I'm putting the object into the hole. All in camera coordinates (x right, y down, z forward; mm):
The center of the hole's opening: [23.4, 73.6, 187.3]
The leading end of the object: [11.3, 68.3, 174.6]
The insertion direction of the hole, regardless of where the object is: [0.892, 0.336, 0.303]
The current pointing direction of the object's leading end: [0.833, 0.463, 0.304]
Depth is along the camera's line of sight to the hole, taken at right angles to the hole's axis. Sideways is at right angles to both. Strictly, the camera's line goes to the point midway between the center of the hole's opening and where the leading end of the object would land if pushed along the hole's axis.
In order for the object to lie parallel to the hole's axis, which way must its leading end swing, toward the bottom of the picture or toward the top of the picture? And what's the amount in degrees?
7° up
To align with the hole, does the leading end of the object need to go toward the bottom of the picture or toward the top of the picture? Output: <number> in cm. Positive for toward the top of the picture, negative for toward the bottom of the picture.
0.23
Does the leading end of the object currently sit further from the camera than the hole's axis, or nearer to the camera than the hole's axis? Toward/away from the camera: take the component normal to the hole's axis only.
nearer
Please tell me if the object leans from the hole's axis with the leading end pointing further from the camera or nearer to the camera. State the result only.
further
